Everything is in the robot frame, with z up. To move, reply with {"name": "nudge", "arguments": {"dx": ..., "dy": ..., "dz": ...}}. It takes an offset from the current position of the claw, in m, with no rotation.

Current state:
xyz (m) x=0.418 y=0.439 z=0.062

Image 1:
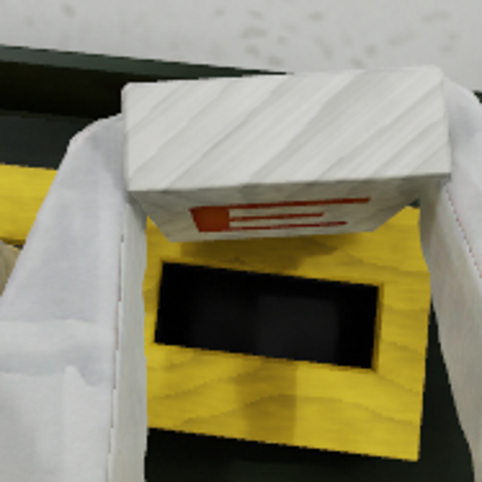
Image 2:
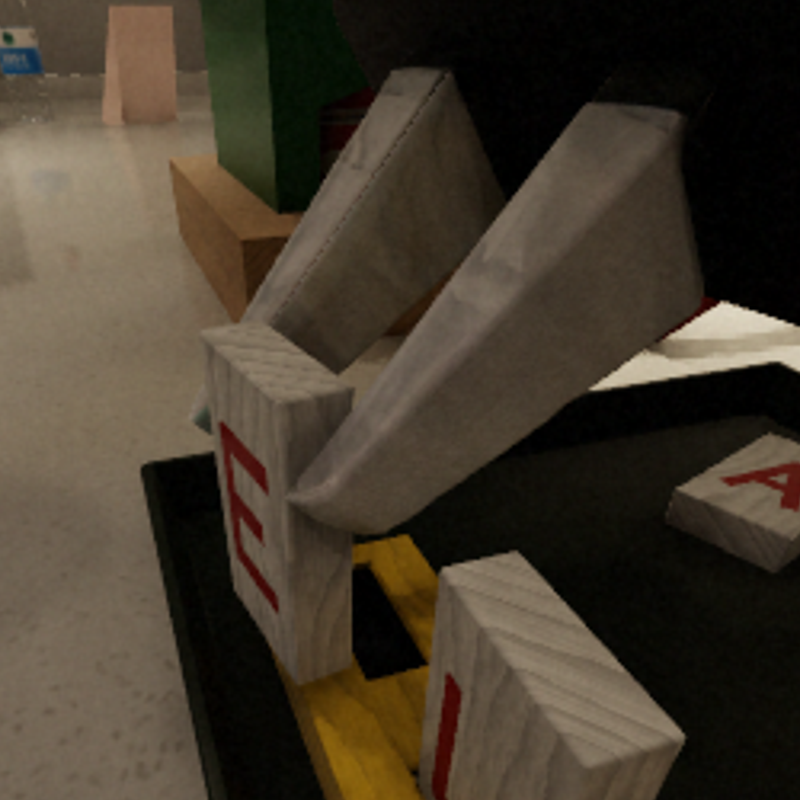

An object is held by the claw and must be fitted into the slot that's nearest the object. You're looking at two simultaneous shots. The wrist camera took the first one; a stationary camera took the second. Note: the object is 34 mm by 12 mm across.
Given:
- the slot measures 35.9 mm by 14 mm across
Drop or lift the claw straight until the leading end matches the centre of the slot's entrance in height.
{"name": "nudge", "arguments": {"dx": 0.000, "dy": 0.000, "dz": -0.003}}
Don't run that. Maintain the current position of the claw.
{"name": "nudge", "arguments": {"dx": 0.000, "dy": 0.000, "dz": 0.000}}
